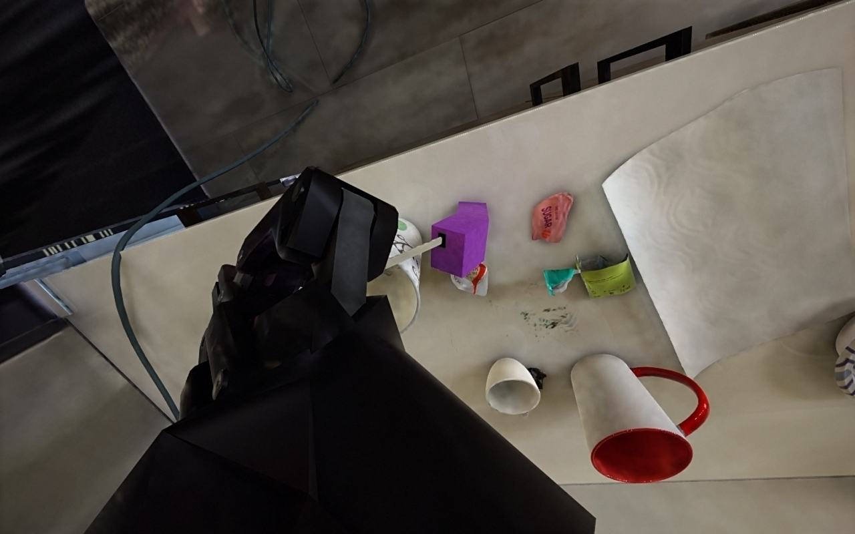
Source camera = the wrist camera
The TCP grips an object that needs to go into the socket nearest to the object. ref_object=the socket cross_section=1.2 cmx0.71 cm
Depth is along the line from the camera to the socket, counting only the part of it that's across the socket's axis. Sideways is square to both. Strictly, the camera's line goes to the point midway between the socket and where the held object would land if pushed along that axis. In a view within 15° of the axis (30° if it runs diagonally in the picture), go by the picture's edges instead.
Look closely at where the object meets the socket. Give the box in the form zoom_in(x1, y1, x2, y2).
zoom_in(400, 170, 500, 270)
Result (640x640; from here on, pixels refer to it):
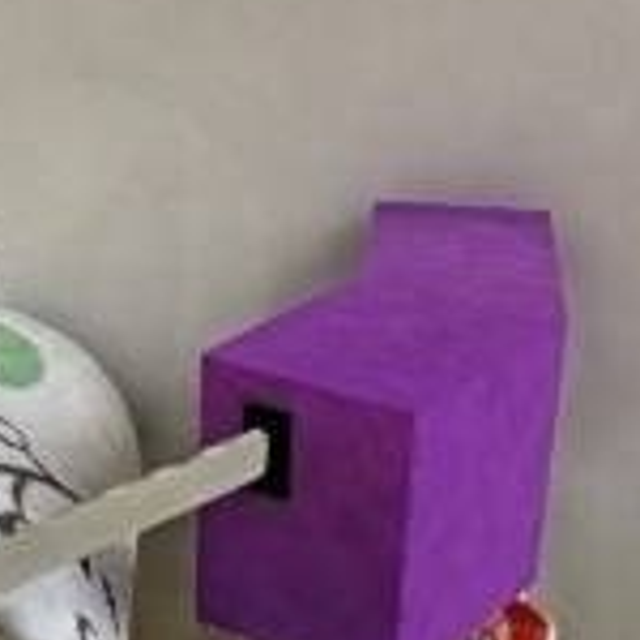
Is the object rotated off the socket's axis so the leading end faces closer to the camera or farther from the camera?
farther
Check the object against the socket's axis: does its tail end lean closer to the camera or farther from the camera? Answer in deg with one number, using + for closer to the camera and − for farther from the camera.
+2
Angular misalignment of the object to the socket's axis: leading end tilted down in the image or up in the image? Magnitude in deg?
down, 4°
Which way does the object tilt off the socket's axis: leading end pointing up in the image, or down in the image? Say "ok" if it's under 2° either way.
down
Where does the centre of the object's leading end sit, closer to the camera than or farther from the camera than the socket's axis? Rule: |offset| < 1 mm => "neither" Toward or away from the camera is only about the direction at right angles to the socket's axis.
closer
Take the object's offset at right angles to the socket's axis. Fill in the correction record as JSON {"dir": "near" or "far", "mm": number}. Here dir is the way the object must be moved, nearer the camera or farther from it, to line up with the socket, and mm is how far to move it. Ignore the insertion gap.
{"dir": "far", "mm": 4.5}
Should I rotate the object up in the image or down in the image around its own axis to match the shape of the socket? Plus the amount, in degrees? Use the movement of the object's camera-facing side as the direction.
Unclear from this view: somewhere between 10° up and 18° down. I'd look again from closer, or from another side.
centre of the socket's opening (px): (266, 451)
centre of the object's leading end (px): (263, 451)
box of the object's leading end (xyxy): [257, 427, 268, 474]
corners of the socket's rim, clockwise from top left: (244, 400), (292, 414), (287, 501), (241, 486)
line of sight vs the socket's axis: 40°
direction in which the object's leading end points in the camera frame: [0.60, -0.31, 0.73]
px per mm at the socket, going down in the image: 7.9
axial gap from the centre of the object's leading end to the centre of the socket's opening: 0.0059 m
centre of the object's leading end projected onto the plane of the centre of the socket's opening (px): (289, 435)
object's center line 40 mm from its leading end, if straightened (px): (57, 569)
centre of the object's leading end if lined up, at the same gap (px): (240, 466)
